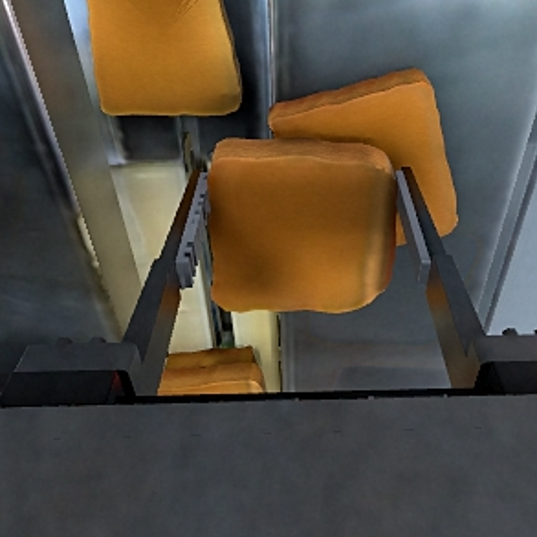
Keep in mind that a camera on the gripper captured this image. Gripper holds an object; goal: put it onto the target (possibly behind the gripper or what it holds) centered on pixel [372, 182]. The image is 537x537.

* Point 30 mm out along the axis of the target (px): (387, 237)
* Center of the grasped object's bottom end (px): (302, 220)

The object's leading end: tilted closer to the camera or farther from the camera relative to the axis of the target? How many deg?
0°
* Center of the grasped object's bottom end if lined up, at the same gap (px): (375, 190)
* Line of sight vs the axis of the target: 44°

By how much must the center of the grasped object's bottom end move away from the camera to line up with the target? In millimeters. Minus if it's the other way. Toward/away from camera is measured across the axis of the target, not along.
-11.1

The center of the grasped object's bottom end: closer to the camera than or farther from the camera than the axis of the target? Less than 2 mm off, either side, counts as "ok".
Farther

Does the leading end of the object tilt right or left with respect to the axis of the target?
Right

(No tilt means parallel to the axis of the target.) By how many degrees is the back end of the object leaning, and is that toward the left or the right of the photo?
2°, toward the left.
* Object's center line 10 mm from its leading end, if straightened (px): (303, 238)

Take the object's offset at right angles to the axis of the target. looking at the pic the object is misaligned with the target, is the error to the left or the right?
to the left
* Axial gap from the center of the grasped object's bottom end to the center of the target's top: 5.0 mm
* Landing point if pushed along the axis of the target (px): (302, 211)
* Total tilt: 2°
